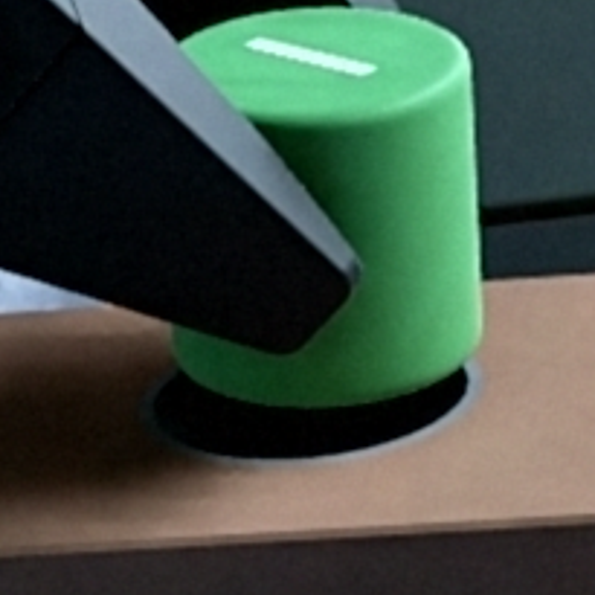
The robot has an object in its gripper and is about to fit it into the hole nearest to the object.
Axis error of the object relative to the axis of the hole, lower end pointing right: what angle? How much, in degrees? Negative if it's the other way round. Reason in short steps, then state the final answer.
Lower end at (327, 348)
20 mm back along its center line: (315, 145)
If it were straight, that would be at (305, 144)
The difference has a component of 9.3 px right
At about 11.12 px/mm, that's 9.3 / 11.12 = 0.8 mm
Its back end leans asin(0.8 / 20) = 2° that way, so its lower end points left
So: -2

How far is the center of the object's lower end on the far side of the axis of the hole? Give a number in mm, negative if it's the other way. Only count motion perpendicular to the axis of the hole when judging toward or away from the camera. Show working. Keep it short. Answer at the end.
Lower end at (327, 348), hole at (310, 393)
Gap along the axis ≈ 3.3 mm
Pushed straight in, it lands at (330, 381)
Its miss has a component of 10.0 px away from the camera
Scale that way ≈ 4.26 px/mm
Offset = 10.0 / 4.26 = 2.3 mm
So: 2.3

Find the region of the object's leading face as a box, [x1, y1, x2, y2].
[173, 287, 482, 412]

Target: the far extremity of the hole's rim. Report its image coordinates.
(304, 333)

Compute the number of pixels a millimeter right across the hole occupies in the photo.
10.9

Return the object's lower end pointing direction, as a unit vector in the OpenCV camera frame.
[0.07, 0.90, 0.43]
